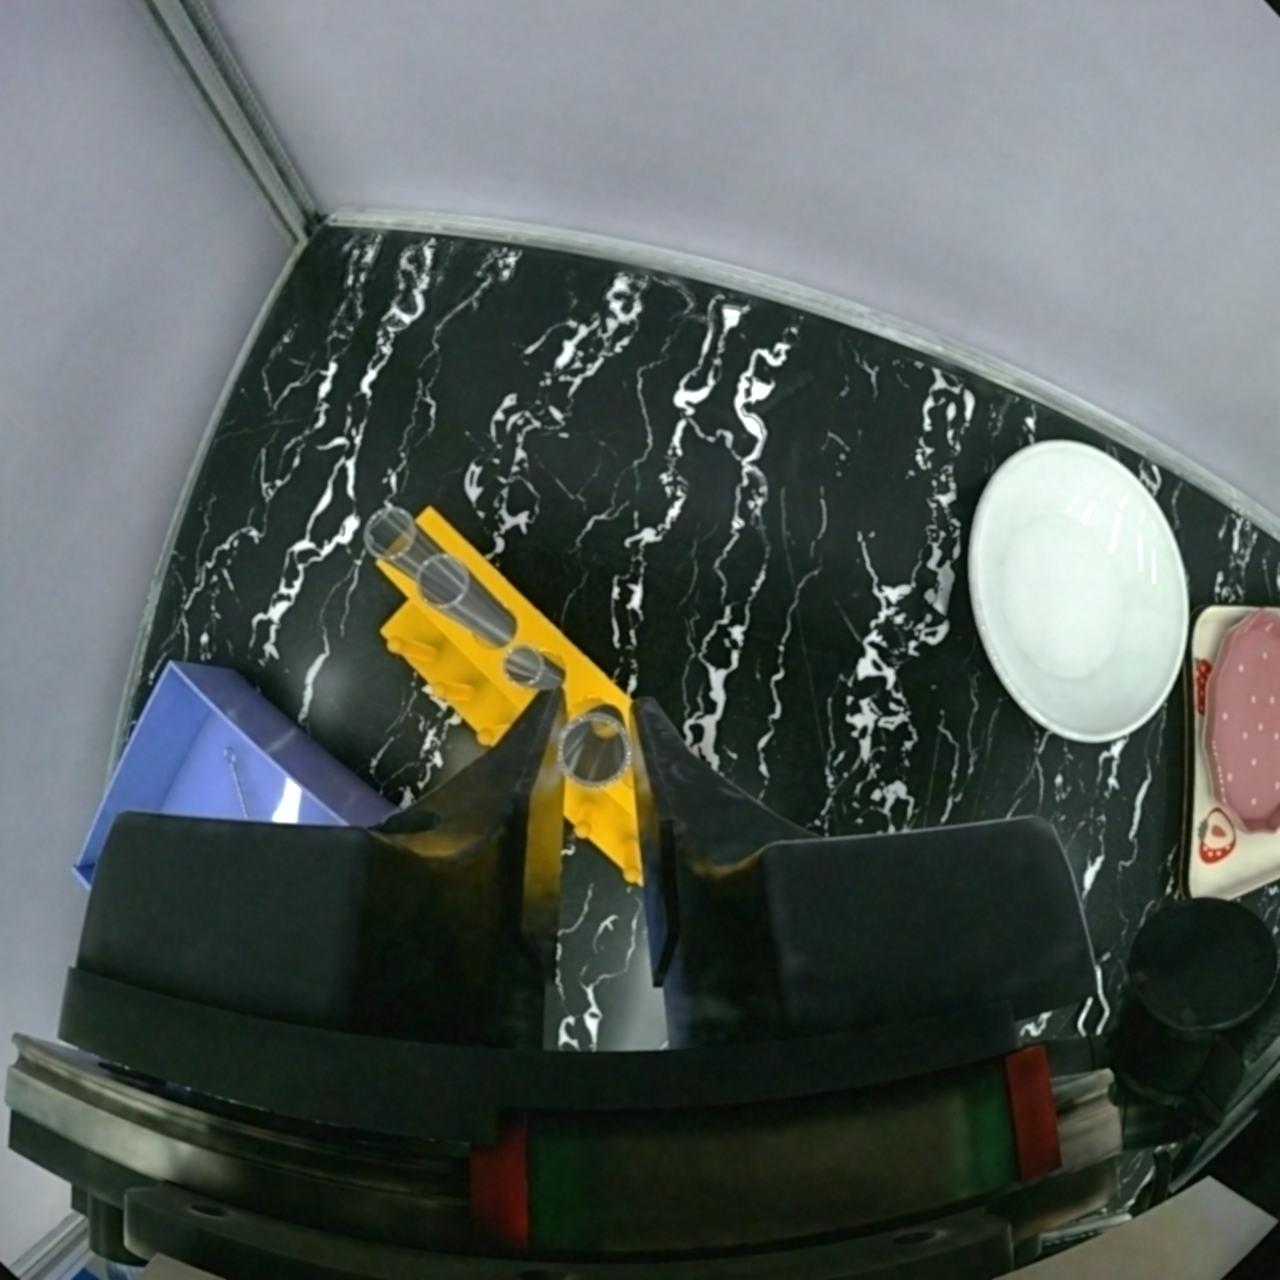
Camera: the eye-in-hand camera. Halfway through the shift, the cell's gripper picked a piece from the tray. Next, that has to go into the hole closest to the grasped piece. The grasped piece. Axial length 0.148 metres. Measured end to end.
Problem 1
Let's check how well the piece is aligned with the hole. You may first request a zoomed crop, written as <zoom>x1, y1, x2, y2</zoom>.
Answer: <zoom>550, 670, 670, 790</zoom>
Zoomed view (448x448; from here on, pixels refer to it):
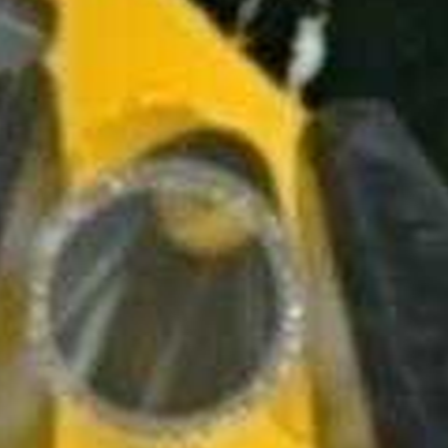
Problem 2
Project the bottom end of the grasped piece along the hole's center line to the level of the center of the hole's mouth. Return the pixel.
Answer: (213, 185)
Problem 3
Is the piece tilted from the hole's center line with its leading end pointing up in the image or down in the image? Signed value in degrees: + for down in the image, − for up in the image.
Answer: -1.1
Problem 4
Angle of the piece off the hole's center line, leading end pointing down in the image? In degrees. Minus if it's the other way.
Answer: -1.1
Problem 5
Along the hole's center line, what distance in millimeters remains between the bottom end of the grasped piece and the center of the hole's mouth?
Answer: Hard to tell when looking along the axis: roughly 0 to 31 mm. A look from the side would help.
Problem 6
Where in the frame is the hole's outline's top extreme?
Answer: (158, 99)
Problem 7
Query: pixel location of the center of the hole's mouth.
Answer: (158, 189)
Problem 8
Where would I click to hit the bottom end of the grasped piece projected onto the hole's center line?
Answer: (151, 193)
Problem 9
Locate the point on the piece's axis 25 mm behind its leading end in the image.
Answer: (206, 199)
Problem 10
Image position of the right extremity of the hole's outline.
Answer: (248, 189)
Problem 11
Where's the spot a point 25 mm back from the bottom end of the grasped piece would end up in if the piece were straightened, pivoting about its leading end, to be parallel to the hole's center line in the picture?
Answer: (207, 195)
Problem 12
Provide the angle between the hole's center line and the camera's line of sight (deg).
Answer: 2.4 degrees
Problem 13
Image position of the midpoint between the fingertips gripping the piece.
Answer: (170, 70)
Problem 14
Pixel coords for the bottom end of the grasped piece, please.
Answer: (210, 189)
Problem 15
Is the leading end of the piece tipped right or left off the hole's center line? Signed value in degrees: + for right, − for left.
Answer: 0.1
